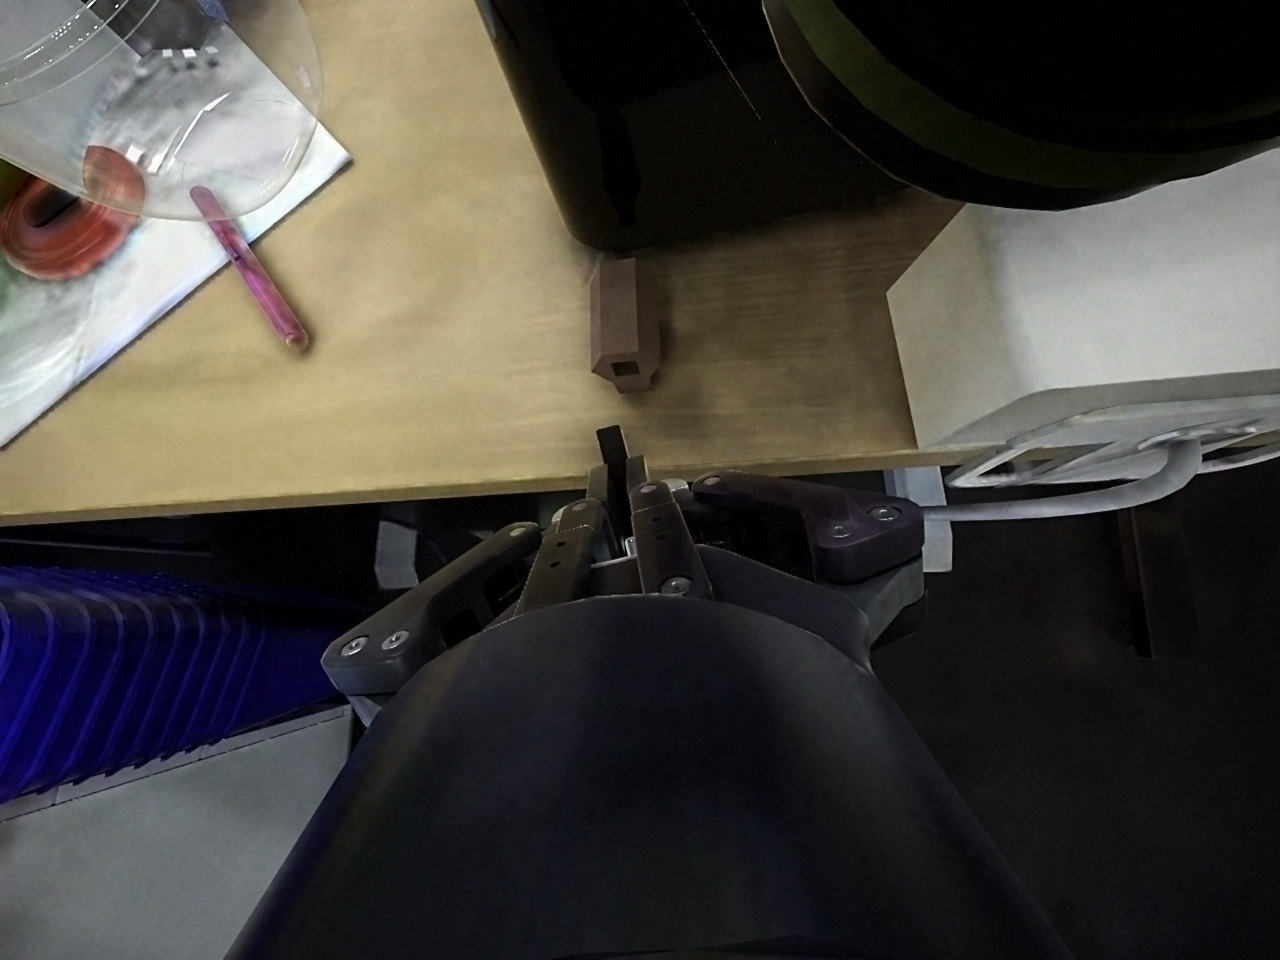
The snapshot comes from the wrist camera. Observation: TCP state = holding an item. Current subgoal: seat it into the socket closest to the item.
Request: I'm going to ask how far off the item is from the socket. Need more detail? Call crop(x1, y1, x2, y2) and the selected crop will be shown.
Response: crop(500, 280, 770, 550)
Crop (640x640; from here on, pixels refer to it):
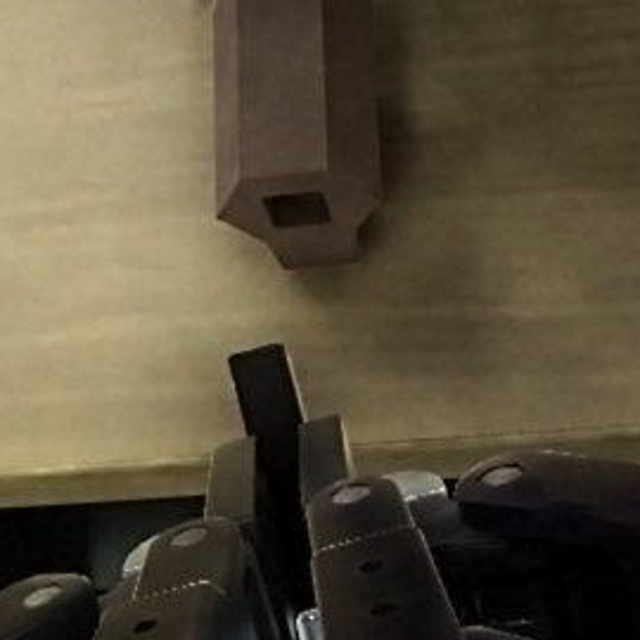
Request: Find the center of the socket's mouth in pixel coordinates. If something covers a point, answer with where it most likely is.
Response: (297, 210)
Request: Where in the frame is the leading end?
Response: (258, 355)
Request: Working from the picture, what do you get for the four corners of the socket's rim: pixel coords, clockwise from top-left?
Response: (260, 197), (322, 190), (333, 223), (274, 229)
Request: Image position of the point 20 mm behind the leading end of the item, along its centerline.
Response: (288, 469)
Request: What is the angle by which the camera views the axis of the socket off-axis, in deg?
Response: 62°
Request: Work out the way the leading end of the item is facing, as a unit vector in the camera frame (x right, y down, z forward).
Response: [-0.25, -0.95, 0.16]
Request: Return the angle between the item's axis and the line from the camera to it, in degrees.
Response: 74°
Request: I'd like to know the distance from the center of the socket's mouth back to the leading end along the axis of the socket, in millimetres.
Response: 29.6 mm
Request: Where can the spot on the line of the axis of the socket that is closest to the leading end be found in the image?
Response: (302, 366)
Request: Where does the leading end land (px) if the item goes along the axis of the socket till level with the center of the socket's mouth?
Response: (255, 194)
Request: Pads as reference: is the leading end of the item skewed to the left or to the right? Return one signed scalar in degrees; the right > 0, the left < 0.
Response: -1
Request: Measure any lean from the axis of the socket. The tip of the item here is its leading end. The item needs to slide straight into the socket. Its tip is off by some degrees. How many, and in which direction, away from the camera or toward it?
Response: 4 degrees, toward the camera.
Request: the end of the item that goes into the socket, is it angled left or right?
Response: left
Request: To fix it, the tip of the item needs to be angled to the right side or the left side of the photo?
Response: It needs to be angled to the right side.
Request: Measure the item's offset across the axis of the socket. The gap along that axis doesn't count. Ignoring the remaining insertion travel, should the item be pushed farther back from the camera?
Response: Yes.
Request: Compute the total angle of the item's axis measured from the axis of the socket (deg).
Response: 14°
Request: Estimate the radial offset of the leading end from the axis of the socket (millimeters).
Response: 9.5 mm
